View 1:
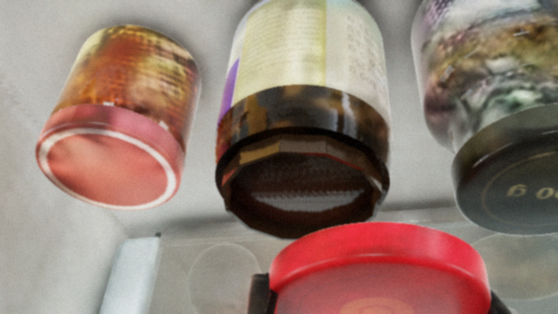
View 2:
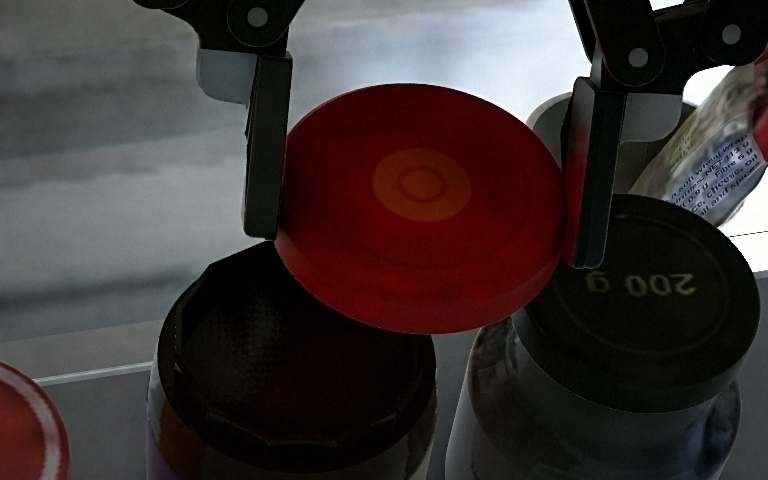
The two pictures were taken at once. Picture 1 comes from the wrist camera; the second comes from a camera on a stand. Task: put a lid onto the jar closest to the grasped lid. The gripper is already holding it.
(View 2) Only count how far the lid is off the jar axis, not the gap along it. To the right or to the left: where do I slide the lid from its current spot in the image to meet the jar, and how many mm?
To the left, 22 mm
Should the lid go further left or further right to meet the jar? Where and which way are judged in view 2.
left
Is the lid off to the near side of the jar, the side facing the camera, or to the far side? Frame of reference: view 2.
far
